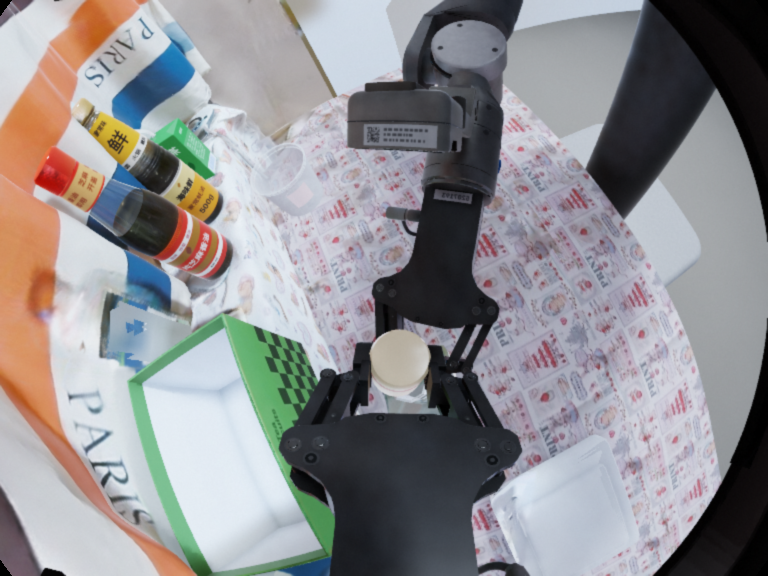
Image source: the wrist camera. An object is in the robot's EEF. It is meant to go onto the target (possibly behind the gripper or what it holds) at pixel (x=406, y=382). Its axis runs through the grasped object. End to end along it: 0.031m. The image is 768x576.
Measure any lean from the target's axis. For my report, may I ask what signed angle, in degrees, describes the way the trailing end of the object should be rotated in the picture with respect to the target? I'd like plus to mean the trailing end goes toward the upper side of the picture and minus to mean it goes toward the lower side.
-11°
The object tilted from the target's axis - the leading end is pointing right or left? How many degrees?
left, 15°
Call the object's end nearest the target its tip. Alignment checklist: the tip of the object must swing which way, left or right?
right
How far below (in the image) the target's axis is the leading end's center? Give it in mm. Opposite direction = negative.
-7
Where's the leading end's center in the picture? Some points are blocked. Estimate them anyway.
(396, 371)
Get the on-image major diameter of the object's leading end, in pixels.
52 px
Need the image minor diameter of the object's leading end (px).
50 px
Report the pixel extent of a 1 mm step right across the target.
1.7
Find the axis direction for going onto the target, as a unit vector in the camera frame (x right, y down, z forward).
[0.25, 0.27, 0.93]
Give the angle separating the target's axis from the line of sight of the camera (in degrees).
11°
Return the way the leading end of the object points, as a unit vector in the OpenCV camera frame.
[-0.02, 0.45, 0.89]
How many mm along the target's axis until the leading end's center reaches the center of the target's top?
Hard to tell from nearly end-on: probably 0 to 11 mm. A side view would settle it.
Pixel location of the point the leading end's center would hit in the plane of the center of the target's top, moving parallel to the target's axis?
(398, 371)
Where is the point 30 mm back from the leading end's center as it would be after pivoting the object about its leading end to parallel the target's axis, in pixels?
(383, 369)
